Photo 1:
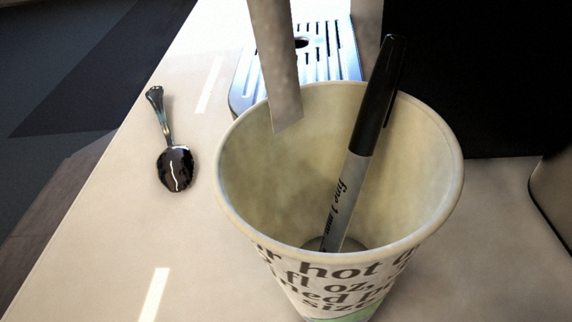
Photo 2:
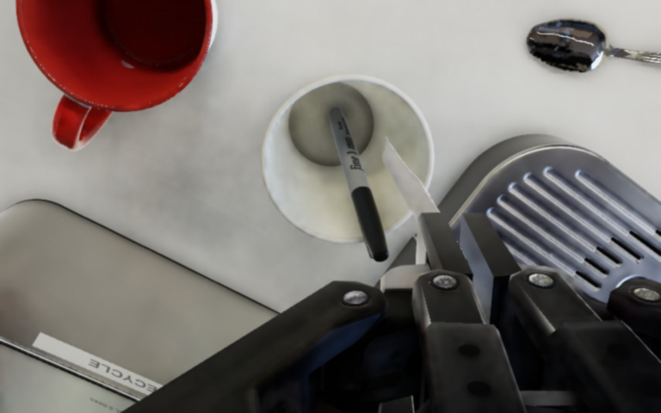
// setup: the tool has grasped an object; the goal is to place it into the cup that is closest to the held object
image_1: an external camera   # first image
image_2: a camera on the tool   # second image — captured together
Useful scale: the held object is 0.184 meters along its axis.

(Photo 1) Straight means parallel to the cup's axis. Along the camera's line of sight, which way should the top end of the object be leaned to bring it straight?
Away from the camera

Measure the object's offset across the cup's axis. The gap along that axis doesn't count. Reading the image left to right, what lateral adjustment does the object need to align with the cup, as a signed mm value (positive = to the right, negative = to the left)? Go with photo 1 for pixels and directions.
+14.9 mm

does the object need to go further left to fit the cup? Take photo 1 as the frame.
no

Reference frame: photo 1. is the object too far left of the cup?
yes

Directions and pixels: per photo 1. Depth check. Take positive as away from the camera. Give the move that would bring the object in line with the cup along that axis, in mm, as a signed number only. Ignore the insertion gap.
-13.4
